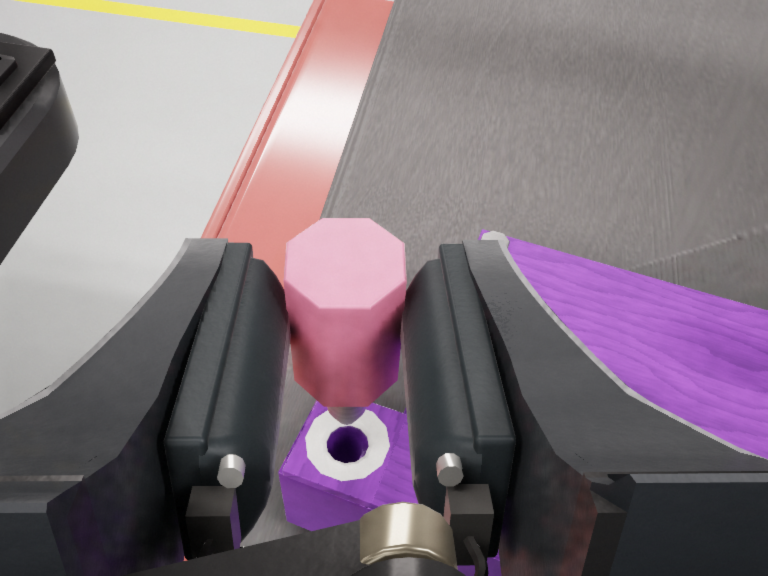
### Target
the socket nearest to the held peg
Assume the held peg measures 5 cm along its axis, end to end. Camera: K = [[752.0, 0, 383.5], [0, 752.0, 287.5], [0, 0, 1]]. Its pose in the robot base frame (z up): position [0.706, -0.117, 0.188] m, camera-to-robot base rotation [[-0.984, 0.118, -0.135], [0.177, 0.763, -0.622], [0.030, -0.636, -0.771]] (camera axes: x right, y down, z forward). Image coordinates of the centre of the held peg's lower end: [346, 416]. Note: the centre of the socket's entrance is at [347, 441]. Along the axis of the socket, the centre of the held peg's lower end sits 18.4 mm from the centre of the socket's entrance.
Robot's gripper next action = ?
Move the held peg 3.9 mm away from the camera. Then guide it straight in.

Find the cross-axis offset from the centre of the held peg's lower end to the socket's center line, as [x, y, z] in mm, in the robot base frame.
[-0.6, -3.9, 0.0]

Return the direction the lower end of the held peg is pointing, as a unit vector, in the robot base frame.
[0.00, -0.01, -1.00]
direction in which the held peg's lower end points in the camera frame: [-0.03, 0.63, 0.78]
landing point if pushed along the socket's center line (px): [347, 457]
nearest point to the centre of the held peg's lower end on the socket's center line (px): [346, 400]
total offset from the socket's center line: 3.9 mm
